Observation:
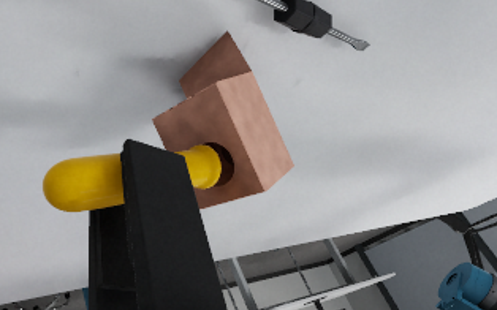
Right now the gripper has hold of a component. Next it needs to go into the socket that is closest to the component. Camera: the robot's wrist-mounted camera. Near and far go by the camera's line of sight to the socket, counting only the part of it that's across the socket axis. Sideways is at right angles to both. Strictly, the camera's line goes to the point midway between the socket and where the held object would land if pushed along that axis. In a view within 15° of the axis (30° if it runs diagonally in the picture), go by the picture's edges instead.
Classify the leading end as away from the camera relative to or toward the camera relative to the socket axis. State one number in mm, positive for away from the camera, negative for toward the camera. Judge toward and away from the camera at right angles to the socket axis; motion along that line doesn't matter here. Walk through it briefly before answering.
Leading end at (204, 166), socket at (212, 164)
Gap along the axis ≈ 3.3 mm
Pushed straight in, it lands at (208, 164)
Its miss has a component of 3.8 px away from the camera
Scale that way ≈ 1.9 px/mm
Offset = 3.8 / 1.9 = 2.0 mm
=> 2.0
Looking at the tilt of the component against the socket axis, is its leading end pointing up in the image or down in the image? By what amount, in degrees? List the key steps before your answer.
Leading end at (204, 166)
50 mm back along its center line: (114, 179)
If it were straight, that would be at (131, 209)
The difference has a component of 35.5 px up in the image
At about 2.86 px/mm, that's 35.5 / 2.86 = 12.4 mm
Its tail end leans asin(12.4 / 50) = 14° that way, so its leading end points down in the image
=> Down, 14°
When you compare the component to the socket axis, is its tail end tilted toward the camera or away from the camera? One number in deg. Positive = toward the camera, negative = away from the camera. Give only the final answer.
-2
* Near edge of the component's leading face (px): (220, 156)
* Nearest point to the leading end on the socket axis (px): (209, 166)
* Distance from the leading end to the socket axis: 2.3 mm
